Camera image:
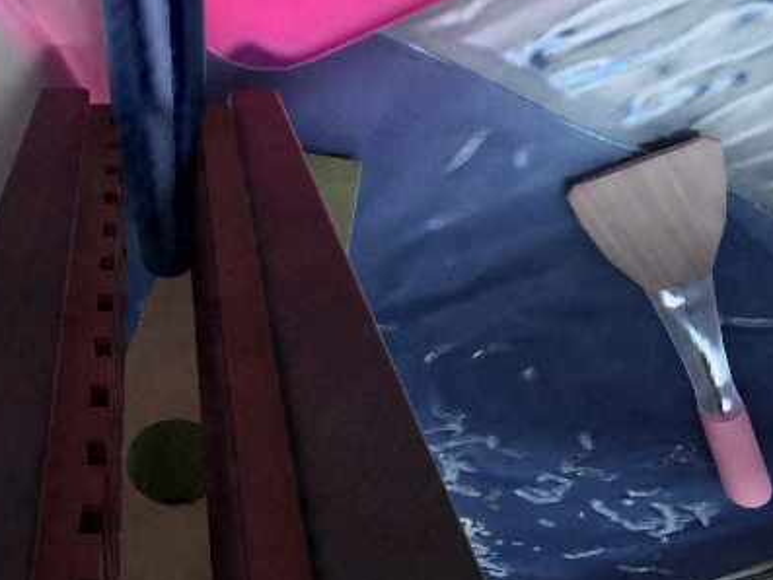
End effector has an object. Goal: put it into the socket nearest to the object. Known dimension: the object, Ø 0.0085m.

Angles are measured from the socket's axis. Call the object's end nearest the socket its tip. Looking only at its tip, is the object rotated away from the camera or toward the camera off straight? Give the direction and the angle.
Away from the camera, 2°
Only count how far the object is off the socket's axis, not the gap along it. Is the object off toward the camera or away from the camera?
away from the camera
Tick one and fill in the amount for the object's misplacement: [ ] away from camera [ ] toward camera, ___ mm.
Away from camera, 4.4 mm
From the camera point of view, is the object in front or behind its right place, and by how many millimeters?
Behind, 4.4 mm
